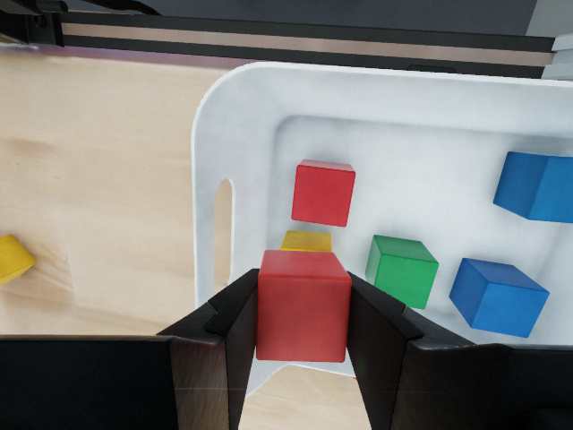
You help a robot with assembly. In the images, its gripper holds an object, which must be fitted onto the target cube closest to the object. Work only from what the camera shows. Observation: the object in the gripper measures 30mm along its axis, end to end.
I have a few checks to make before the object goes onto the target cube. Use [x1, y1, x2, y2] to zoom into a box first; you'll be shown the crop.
[180, 180, 430, 430]
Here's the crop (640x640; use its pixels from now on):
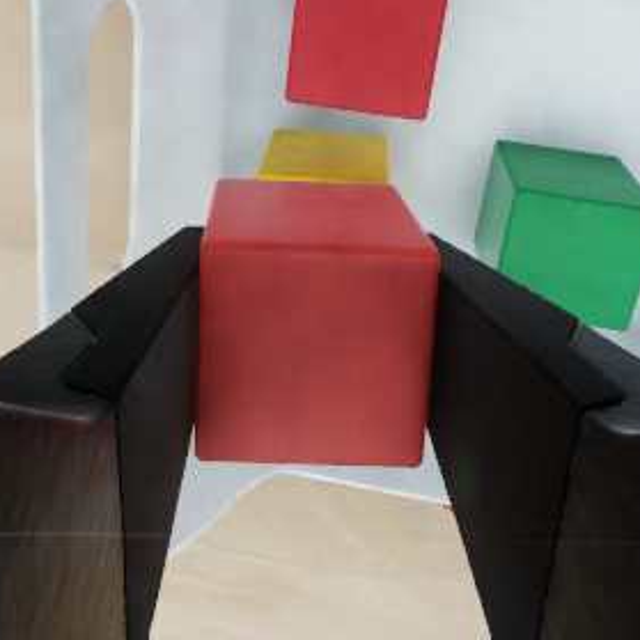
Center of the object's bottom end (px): (301, 265)
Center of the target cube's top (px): (318, 238)
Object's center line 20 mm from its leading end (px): (309, 322)
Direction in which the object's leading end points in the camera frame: [-0.01, -0.15, 0.99]
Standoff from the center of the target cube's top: 36.2 mm
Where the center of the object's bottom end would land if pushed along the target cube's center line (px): (320, 175)
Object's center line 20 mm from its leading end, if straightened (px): (286, 341)
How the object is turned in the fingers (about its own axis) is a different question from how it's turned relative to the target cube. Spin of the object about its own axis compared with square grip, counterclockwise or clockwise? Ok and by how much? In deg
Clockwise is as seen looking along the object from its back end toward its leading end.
1° clockwise
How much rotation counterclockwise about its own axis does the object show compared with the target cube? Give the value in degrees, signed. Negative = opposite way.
-1
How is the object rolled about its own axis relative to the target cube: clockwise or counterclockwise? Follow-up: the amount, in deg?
1° clockwise
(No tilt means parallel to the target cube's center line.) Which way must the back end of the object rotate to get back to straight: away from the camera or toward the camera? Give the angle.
Away from the camera, 11°
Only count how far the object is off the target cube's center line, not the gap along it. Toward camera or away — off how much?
15.5 mm toward the camera.
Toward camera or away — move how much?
15.5 mm away from the camera.
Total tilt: 13°
